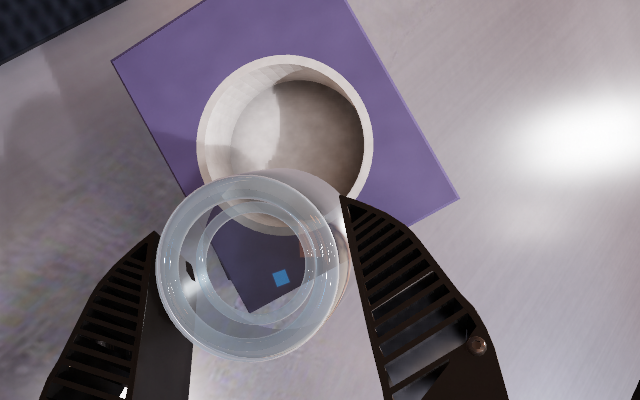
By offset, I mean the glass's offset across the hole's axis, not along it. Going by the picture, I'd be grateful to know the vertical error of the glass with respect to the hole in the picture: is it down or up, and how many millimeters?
Down, 32 mm
